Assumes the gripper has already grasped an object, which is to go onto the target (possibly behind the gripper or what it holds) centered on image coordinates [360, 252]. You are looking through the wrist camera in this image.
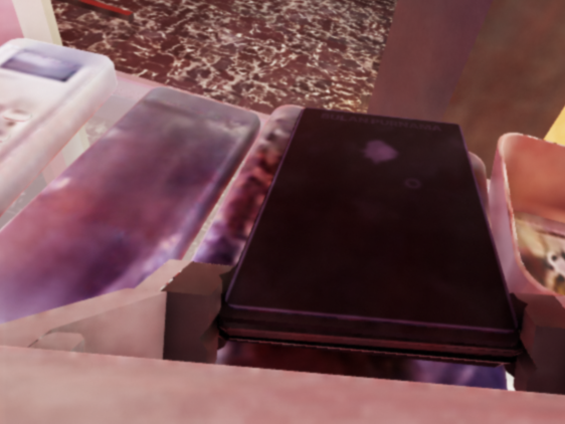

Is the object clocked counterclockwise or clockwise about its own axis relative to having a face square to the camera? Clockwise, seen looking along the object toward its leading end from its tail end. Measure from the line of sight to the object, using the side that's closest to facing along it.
Counterclockwise
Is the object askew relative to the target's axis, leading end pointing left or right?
Right
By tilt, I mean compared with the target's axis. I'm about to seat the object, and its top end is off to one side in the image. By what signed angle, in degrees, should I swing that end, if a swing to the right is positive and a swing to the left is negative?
10°
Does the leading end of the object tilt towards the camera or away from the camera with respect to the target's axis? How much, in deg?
Towards, 9°
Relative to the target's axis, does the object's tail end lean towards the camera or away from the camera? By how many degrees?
Away, 9°
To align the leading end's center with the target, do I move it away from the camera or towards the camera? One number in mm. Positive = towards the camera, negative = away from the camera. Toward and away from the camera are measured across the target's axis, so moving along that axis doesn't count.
-1
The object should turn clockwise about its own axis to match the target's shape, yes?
Yes
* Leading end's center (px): [374, 211]
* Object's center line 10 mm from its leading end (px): [377, 186]
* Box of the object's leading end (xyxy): [209, 126, 517, 368]
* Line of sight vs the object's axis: 50°
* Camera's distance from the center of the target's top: 15.6 cm
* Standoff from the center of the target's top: 23 mm
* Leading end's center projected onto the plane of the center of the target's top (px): [359, 253]
